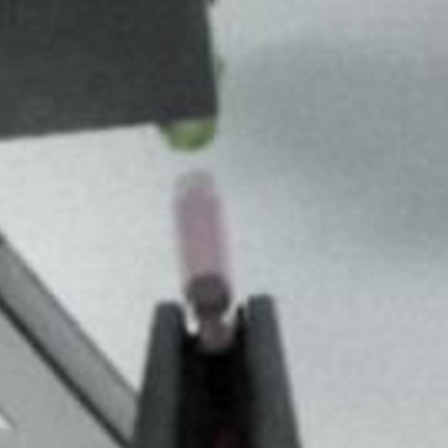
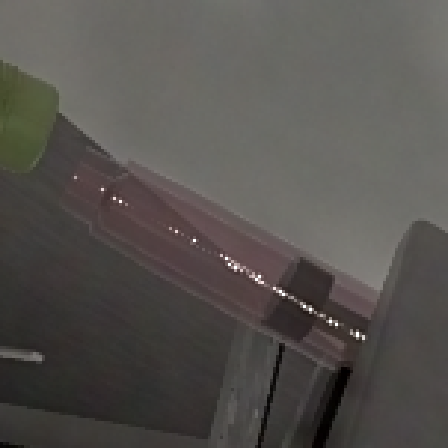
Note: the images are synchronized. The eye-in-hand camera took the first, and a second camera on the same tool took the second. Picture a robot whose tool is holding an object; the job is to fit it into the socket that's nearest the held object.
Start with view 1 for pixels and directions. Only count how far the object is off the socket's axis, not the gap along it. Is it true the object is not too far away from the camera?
Yes
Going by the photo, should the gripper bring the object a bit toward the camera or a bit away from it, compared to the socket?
A bit away from the camera, 7.2 mm.
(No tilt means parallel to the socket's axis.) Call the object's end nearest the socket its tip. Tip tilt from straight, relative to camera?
19° away from the camera.
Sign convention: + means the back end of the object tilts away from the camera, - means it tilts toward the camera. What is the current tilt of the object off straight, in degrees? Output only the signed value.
-19
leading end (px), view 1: (194, 182)
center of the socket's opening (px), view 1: (188, 129)
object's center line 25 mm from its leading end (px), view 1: (210, 313)
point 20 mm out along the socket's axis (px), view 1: (199, 207)
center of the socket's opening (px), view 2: (40, 131)
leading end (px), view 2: (73, 176)
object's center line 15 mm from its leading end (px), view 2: (230, 262)
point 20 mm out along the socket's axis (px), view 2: (236, 208)
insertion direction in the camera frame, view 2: [-0.90, -0.35, -0.28]
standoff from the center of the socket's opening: 2.5 mm
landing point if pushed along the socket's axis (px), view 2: (46, 166)
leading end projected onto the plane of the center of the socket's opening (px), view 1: (192, 172)
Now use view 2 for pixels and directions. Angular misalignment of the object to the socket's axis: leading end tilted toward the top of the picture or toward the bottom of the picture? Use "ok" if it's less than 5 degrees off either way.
up
